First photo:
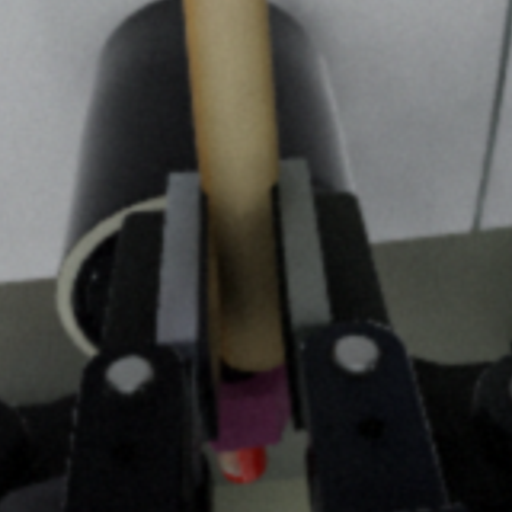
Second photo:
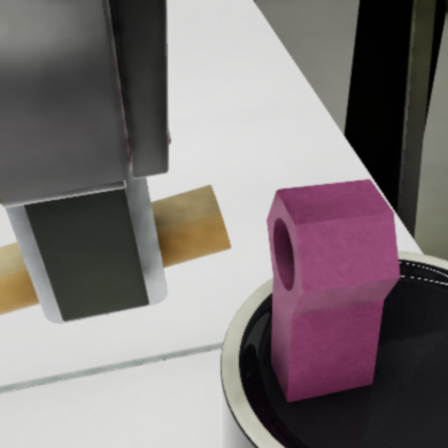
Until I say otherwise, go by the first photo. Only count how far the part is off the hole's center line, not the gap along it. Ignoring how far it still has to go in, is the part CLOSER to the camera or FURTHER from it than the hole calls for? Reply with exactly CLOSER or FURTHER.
CLOSER
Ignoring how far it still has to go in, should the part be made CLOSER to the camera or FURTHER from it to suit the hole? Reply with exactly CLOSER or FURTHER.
FURTHER
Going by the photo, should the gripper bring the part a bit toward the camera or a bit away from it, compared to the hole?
A bit away from the camera, 7.8 mm.
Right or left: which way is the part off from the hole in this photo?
It's off to the right.
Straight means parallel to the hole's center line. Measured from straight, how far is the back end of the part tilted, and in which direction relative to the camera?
12.6°, away from the camera
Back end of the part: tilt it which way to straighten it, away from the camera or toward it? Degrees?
Toward the camera, 12.6°
